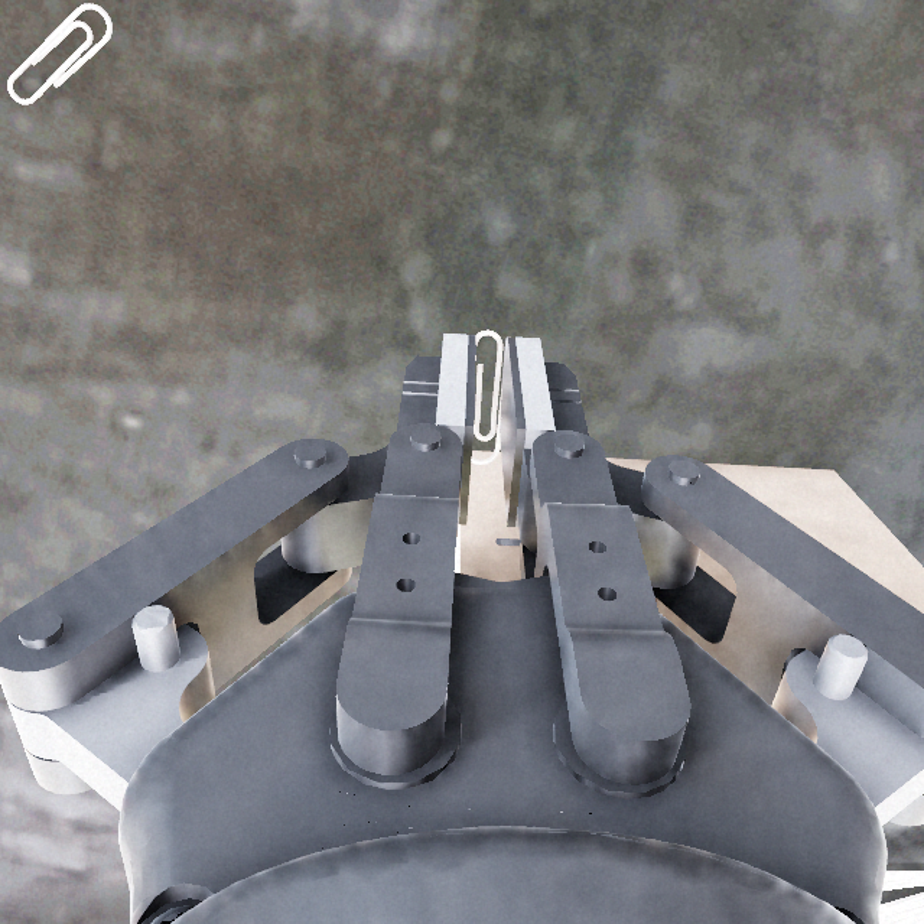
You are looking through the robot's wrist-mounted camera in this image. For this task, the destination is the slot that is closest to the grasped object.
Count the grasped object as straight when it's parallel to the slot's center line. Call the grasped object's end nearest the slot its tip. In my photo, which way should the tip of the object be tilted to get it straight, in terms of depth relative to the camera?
Away from the camera
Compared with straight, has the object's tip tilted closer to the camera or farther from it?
Closer to the camera.
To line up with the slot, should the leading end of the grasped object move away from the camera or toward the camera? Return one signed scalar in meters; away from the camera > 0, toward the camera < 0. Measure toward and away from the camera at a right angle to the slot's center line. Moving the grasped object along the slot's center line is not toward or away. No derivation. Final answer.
-0.0092
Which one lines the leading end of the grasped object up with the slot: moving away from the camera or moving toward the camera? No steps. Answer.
toward
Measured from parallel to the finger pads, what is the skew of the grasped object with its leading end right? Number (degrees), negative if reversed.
-2
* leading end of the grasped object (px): (479, 464)
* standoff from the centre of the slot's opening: 0.0132 m
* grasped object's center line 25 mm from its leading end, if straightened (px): (487, 354)
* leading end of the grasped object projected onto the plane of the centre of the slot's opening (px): (475, 518)
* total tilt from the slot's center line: 12°
